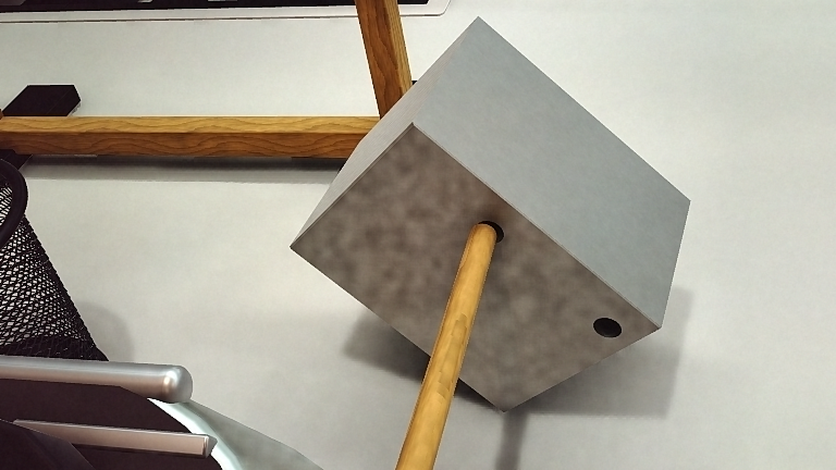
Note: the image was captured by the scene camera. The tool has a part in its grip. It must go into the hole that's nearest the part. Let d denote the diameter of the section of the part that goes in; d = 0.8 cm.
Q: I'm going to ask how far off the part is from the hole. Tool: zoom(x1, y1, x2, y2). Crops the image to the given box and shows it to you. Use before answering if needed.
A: zoom(420, 190, 540, 310)
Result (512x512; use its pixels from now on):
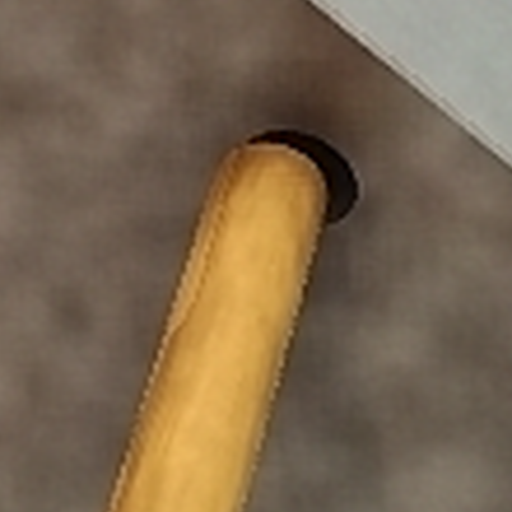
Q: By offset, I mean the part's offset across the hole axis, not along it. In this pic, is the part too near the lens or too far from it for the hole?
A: Too near
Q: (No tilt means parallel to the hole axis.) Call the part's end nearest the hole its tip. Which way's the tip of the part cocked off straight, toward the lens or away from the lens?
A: Away
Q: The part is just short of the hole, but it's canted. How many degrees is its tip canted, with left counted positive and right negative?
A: +5°
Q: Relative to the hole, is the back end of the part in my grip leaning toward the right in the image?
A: Yes
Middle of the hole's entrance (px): (297, 178)
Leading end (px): (273, 179)
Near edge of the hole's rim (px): (316, 138)
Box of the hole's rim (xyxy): [238, 130, 357, 226]
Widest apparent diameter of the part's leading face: 115 px
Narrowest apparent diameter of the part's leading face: 91 px
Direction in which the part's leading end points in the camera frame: [0.23, -0.58, 0.79]
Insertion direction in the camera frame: [0.34, -0.64, 0.69]
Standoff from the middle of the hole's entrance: 1.7 mm
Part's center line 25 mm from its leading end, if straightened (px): (161, 423)
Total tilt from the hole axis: 10°
